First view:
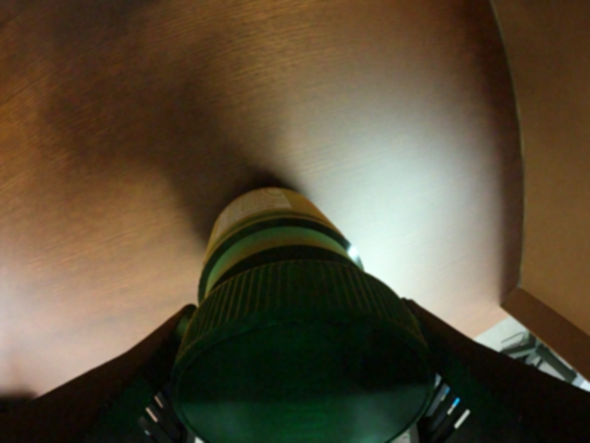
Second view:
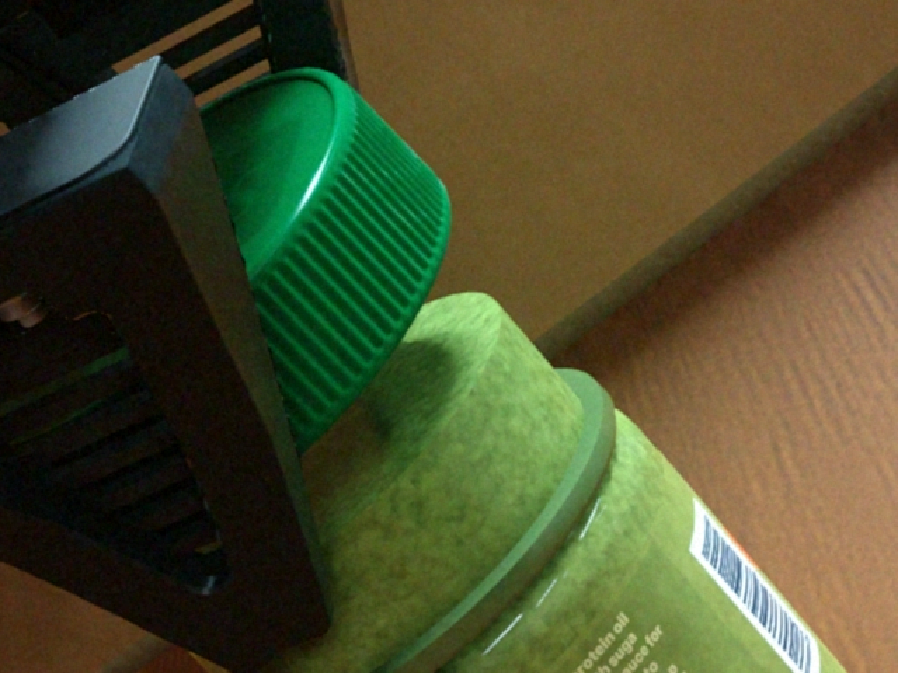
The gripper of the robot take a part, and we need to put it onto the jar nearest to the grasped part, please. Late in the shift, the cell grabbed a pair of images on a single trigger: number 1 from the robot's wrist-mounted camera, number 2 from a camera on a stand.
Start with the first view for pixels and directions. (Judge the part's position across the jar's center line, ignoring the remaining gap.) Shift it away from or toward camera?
Toward

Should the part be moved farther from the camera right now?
No
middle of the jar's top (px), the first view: (292, 328)
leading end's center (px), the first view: (301, 362)
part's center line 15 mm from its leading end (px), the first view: (304, 402)
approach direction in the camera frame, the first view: [-0.16, -0.29, 0.94]
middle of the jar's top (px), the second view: (319, 449)
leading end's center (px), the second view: (246, 360)
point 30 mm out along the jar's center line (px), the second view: (166, 280)
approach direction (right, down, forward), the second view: [0.62, 0.72, 0.30]
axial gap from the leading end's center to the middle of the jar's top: 15 mm
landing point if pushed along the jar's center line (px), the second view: (323, 445)
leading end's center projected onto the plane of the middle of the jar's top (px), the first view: (293, 330)

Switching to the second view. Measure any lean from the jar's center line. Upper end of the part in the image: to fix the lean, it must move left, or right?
right

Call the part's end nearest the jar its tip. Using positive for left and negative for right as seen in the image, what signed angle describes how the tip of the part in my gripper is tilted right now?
-3°

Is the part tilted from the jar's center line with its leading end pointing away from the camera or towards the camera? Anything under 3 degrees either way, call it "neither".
away
